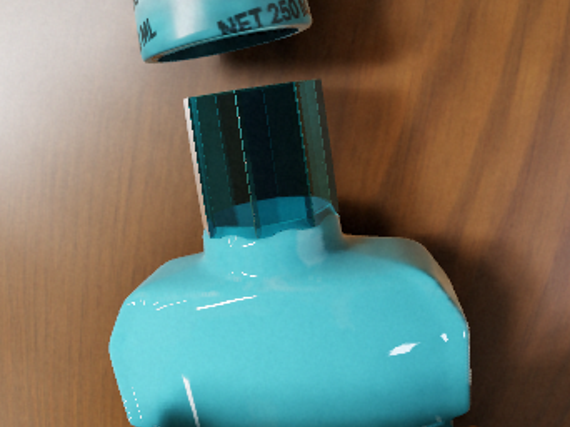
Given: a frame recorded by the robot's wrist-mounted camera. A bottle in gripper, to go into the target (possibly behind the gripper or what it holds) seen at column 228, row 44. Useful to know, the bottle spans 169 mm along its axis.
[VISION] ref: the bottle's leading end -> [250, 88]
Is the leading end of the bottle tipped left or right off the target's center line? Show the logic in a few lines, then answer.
Leading end at [250, 88]
50 mm back along its center line: [286, 328]
If it were straight, that would be at [303, 324]
The difference has a component of 16.9 px left
At about 4.79 px/mm, that's 16.9 / 4.79 = 3.5 mm
Its rear end leans asin(3.5 / 50) = 4° that way, so its leading end points right
Answer: right
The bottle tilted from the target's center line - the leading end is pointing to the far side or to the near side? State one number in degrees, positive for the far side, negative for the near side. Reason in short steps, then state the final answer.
If it were straight, the bottle would be seen about 89° from end-on
It's seen about 89° from end-on
Its rear end leans 89 - 89 = 0°
Answer: 0
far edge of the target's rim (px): [230, 51]
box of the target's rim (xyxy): [157, 27, 299, 61]
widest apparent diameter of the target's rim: 145 px
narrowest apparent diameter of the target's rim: 15 px
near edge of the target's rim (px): [225, 36]
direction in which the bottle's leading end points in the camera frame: [-0.15, -0.99, -0.03]
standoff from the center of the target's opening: 9.0 mm
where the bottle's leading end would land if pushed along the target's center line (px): [240, 43]
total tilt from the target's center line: 4 degrees
